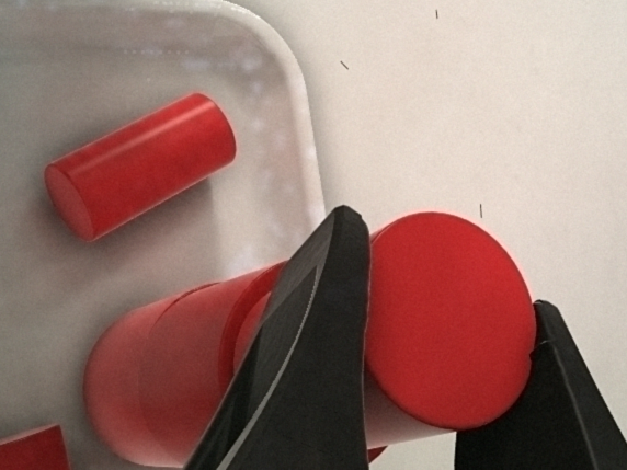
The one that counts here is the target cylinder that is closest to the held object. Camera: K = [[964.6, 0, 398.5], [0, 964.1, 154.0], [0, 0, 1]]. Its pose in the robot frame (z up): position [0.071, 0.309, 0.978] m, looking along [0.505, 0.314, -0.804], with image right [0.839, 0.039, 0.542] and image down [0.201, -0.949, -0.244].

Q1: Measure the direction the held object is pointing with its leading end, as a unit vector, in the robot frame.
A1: [0.05, -0.09, -0.99]
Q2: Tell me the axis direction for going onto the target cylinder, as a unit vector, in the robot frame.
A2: [0.00, 0.00, -1.00]
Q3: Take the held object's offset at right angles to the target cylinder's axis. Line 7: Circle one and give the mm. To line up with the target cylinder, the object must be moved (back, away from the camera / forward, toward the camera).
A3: Back, away from the camera, 3 mm
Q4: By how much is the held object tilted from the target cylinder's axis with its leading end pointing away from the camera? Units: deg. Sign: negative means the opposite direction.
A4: 1
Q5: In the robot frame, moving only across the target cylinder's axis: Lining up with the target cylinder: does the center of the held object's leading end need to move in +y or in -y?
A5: +y
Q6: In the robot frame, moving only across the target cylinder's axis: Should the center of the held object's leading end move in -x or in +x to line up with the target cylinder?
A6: +x
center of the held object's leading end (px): (315, 366)
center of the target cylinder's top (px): (323, 364)
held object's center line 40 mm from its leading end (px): (420, 327)
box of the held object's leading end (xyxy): [233, 280, 391, 457]
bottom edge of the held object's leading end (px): (330, 457)
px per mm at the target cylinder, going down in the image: 5.0
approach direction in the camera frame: [-0.54, 0.24, 0.80]
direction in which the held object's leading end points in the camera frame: [-0.50, 0.34, 0.79]
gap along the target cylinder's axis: 3 mm
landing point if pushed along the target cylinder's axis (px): (309, 367)
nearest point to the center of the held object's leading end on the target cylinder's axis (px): (329, 363)
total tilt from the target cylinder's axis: 6 deg
